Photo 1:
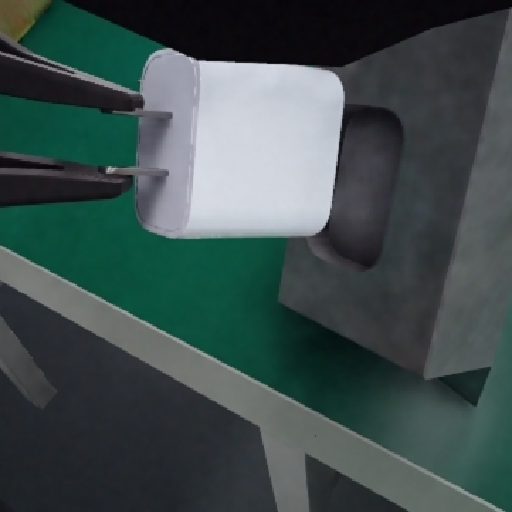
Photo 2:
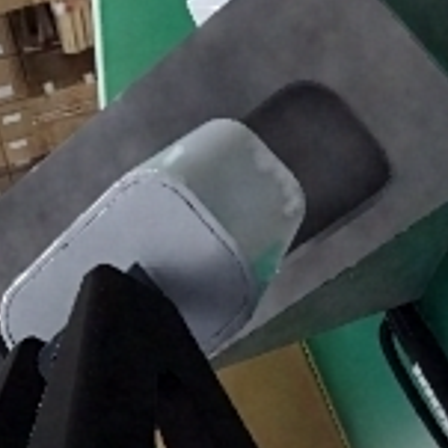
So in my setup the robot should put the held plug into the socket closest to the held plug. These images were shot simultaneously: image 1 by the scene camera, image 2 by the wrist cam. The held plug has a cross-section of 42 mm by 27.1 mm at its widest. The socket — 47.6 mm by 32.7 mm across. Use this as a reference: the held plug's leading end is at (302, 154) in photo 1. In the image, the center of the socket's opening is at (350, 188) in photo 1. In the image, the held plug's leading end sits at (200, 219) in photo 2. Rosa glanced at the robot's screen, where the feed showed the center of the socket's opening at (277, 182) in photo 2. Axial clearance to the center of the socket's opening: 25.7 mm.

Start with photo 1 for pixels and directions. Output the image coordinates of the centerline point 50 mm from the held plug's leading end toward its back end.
(134, 142)
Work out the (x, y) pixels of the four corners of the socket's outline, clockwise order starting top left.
(326, 101), (410, 110), (375, 280), (301, 251)
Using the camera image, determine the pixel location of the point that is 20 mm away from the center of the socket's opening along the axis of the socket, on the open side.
(298, 186)
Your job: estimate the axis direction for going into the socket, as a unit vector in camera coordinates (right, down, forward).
[0.85, -0.06, 0.52]
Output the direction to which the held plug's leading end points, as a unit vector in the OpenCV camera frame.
[0.84, -0.06, 0.54]
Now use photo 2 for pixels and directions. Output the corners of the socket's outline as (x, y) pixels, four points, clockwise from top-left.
(159, 183), (312, 62), (410, 180), (244, 295)
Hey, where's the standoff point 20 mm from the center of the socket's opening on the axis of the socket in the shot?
(260, 208)
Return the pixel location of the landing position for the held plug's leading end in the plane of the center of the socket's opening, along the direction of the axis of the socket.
(230, 185)
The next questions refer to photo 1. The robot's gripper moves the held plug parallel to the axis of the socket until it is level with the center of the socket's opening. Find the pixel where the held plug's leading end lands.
(370, 158)
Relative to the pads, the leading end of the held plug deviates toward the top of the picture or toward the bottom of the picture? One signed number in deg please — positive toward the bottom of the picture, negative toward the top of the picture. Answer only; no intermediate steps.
0
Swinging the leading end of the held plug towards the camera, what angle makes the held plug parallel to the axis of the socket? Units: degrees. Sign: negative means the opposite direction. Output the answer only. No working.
1
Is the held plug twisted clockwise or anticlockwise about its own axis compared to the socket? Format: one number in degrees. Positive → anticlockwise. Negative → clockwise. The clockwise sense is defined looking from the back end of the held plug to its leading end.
5
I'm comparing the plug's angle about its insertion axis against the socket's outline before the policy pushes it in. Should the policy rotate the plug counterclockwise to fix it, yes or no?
No.
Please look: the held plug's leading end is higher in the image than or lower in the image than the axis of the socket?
higher
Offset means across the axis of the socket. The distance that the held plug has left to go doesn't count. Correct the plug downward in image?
Yes
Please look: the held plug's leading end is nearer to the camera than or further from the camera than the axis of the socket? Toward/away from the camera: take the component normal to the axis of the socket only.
nearer
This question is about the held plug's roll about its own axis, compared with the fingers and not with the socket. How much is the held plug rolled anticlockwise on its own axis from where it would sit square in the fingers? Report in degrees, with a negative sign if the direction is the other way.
6
